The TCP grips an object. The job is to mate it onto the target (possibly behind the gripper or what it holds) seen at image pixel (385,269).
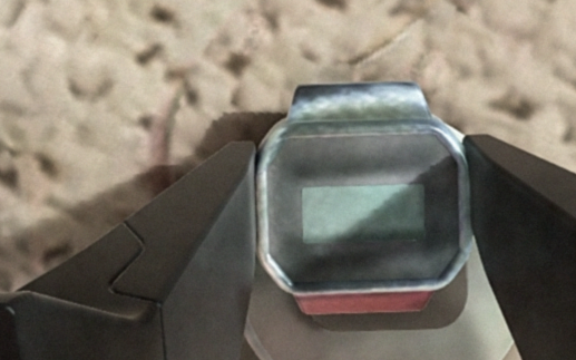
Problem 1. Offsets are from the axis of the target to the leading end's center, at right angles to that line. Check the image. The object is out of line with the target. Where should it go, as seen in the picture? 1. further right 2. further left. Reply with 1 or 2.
1
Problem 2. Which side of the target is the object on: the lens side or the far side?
the lens side
